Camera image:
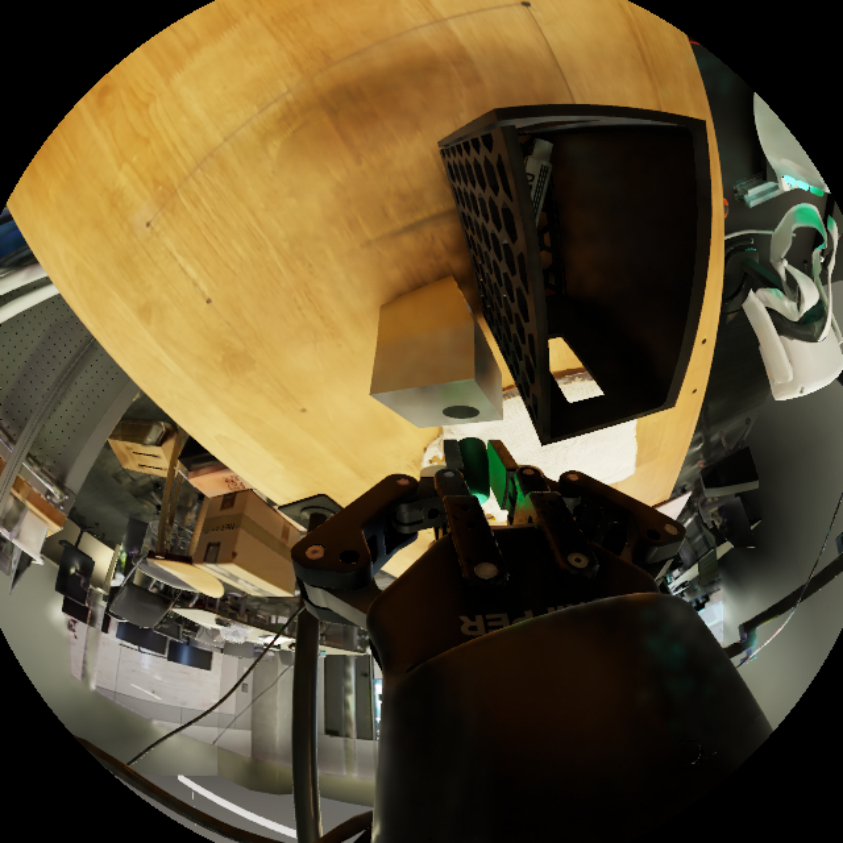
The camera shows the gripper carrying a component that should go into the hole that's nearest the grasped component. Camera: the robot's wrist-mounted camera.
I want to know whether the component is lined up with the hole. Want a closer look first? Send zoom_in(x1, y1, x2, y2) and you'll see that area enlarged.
zoom_in(390, 360, 530, 500)
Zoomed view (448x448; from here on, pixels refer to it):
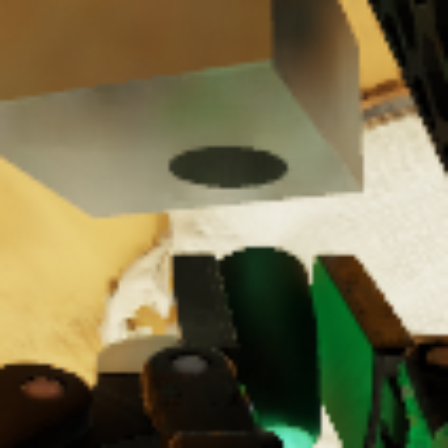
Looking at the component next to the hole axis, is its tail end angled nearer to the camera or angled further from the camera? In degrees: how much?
nearer, 26°
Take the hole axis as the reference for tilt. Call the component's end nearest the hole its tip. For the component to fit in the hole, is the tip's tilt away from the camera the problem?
Yes
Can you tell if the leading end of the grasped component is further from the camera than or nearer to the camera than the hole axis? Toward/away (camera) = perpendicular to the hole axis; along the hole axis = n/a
nearer
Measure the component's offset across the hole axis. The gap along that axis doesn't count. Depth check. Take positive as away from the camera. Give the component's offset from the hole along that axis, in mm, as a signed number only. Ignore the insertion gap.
-5
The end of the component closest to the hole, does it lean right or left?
It leans left.
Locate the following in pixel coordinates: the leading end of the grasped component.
(257, 280)
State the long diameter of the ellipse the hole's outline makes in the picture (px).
119 px
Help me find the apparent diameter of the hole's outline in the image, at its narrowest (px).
42 px
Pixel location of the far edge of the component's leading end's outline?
(257, 312)
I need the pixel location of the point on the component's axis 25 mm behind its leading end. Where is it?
(265, 399)
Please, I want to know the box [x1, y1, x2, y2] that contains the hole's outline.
[168, 146, 287, 188]
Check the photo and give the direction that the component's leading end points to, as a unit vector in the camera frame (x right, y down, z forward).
[0.05, -0.70, 0.71]
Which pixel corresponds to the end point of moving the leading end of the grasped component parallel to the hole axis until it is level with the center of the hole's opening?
(259, 158)
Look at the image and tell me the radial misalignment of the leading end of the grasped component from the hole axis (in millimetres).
8 mm
